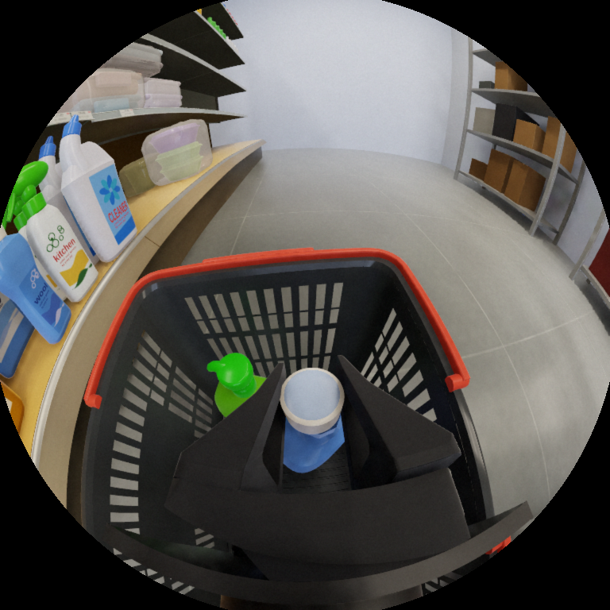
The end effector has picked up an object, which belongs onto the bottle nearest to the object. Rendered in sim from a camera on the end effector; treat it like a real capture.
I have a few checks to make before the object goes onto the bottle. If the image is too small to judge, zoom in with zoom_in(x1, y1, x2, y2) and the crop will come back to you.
zoom_in(270, 350, 380, 460)
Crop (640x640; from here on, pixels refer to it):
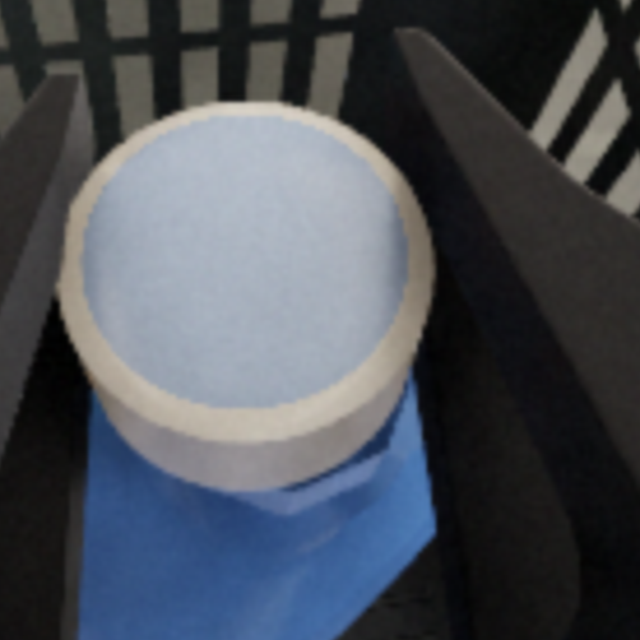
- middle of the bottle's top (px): (288, 367)
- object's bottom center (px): (249, 340)
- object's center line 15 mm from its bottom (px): (245, 284)
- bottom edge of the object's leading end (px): (251, 493)
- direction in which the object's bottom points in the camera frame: [0.05, 0.71, 0.70]
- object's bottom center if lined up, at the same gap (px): (289, 360)
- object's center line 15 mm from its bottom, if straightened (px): (250, 293)
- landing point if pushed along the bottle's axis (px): (249, 347)

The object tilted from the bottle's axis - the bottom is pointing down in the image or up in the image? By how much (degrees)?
down, 3°

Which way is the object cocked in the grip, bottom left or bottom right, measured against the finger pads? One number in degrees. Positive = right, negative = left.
+1

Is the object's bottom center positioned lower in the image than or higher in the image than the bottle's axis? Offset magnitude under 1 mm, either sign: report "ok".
higher

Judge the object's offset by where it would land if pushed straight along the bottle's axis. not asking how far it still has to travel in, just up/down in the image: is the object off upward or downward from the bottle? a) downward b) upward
b
